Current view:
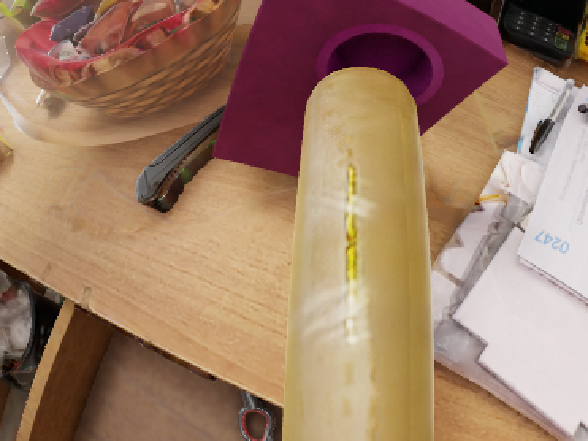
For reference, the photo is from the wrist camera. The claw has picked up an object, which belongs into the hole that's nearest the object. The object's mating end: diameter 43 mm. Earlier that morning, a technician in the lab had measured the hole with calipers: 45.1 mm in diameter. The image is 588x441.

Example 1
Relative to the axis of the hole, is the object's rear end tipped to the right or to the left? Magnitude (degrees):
right, 3 degrees
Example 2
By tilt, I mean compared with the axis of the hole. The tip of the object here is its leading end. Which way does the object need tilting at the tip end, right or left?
Right
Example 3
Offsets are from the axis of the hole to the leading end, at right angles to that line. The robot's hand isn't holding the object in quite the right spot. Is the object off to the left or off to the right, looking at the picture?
It's off to the left.
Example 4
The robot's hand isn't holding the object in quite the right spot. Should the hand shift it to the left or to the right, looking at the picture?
It should shift it to the right.
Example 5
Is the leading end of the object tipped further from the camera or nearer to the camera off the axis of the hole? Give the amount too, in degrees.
further, 3 degrees
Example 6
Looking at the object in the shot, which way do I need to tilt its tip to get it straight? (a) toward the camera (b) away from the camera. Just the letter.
a
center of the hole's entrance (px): (379, 72)
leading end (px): (361, 104)
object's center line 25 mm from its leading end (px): (361, 150)
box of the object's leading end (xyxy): [310, 66, 411, 137]
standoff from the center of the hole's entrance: 21.7 mm
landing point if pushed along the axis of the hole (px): (363, 71)
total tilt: 4 degrees
